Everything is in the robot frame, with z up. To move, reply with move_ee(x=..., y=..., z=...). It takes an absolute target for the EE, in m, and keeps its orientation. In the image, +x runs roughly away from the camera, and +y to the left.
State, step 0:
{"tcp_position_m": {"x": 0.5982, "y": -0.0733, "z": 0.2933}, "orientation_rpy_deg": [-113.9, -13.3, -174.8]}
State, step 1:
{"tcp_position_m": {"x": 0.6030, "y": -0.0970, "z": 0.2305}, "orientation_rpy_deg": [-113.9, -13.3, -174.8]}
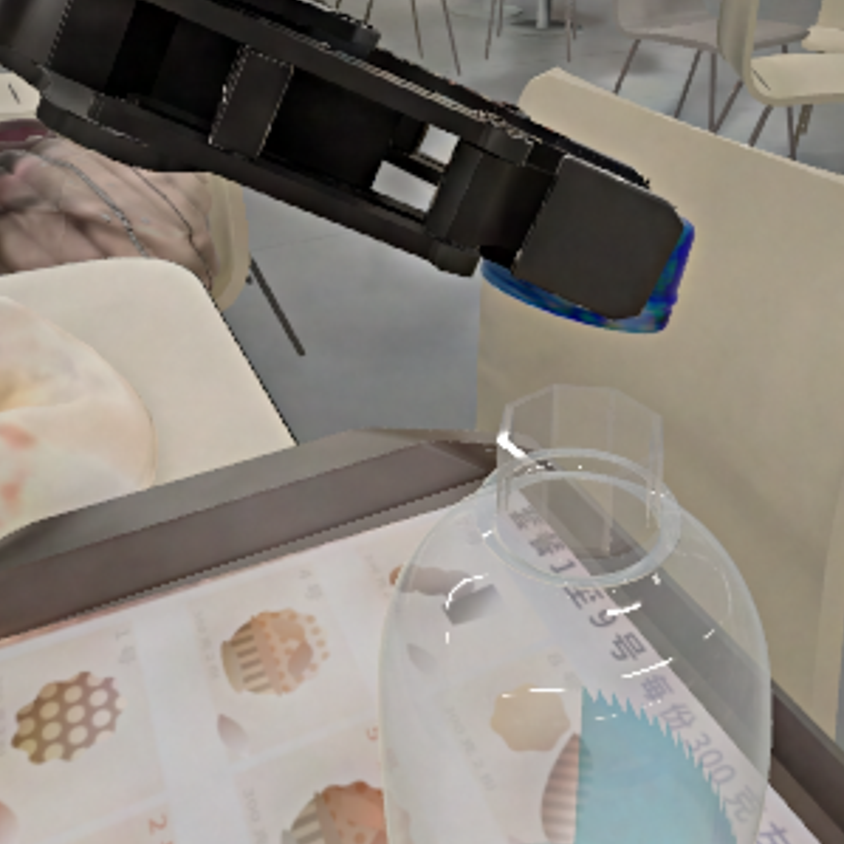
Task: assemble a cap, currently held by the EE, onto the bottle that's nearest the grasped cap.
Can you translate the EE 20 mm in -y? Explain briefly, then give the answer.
Now at {"x": 0.6030, "y": -0.0970, "z": 0.2305}
Move by {"x": 0.0000, "y": -0.0200, "z": 0.0000}
x: 0.6030 + 0.0000 = 0.6030
y: -0.0970 - 0.0200 = -0.1170
z: 0.2305 + 0.0000 = 0.2305
Answer: move_ee(x=0.6030, y=-0.1170, z=0.2305)

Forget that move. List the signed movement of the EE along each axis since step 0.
{"x": 0.0048, "y": -0.0237, "z": -0.0628}

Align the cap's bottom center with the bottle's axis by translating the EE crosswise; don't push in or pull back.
move_ee(x=0.5863, y=-0.0998, z=0.2305)
